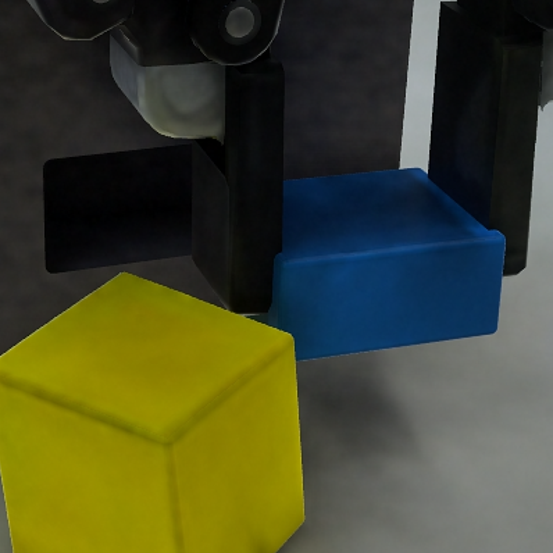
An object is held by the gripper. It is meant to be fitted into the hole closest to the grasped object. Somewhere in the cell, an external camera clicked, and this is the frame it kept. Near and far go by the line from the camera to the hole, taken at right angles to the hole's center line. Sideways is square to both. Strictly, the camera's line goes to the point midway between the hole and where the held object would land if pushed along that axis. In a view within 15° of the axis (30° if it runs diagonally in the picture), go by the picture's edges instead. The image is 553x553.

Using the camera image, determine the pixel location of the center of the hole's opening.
(164, 203)
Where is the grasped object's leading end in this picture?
(316, 223)
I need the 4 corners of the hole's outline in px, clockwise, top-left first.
(43, 160), (281, 133), (275, 243), (44, 274)
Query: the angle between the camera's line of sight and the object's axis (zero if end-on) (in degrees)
32
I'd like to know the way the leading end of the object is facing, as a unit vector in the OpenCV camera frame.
[-0.37, -0.40, 0.84]
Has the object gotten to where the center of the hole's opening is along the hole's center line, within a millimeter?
No
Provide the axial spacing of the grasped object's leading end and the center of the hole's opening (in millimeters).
11.5
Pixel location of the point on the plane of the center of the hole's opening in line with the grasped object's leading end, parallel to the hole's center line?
(289, 191)
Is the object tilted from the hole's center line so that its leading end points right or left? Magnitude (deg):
2° left
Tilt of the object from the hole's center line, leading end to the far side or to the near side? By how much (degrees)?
3° to the far side
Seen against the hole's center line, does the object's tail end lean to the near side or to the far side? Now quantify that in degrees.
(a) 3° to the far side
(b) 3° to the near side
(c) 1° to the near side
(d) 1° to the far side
b
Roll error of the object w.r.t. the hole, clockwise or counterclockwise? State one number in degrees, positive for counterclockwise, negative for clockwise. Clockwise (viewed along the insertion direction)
-1
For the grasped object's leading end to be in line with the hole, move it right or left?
Left
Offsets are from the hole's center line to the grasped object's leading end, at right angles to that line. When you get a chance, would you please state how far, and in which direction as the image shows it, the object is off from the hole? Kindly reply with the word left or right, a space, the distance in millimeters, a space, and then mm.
right 16.6 mm
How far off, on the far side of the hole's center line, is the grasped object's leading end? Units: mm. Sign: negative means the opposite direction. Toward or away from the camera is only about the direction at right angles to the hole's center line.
12.9
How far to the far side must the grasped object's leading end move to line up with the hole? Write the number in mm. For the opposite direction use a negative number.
-12.9
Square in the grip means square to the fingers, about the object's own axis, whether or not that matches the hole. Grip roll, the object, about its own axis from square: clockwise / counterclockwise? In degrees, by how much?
2° clockwise
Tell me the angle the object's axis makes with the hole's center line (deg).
4
